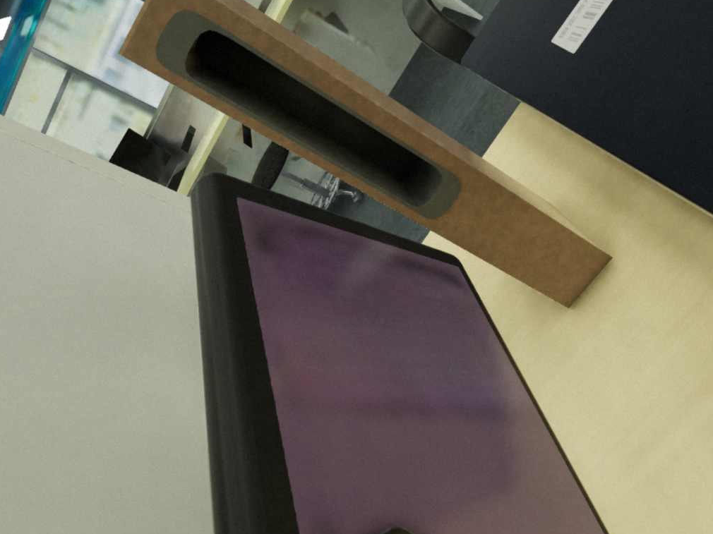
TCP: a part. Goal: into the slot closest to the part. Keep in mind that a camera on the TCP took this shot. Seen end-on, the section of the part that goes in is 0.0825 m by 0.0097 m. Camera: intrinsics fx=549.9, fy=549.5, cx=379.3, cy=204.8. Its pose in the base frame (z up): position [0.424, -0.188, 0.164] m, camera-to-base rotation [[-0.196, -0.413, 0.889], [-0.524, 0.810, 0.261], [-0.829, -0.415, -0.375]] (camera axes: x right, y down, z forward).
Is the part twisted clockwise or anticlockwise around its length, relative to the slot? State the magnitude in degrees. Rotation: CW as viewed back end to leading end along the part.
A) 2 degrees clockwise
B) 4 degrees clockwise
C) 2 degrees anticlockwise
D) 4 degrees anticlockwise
C

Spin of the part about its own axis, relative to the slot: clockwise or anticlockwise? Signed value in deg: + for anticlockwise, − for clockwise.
2

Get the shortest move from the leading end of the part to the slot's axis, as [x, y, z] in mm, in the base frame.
[0.0, -13.7, 8.7]

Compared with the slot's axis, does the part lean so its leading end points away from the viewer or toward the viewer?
toward

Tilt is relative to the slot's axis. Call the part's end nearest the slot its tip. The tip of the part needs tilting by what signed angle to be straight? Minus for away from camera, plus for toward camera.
-18°

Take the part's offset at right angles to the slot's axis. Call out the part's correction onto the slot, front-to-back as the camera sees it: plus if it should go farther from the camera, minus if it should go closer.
-15.7 mm

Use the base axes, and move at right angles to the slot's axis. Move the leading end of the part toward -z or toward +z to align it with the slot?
+z

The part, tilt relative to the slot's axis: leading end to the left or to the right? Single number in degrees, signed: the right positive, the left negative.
-2

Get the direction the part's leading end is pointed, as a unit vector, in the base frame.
[0.95, -0.19, 0.25]
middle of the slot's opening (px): (325, 127)
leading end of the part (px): (342, 226)
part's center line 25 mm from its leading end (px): (369, 299)
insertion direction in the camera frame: [-0.20, -0.41, 0.89]
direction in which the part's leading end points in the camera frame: [-0.29, -0.65, 0.70]
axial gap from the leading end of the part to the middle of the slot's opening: 35.9 mm
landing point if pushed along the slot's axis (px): (327, 176)
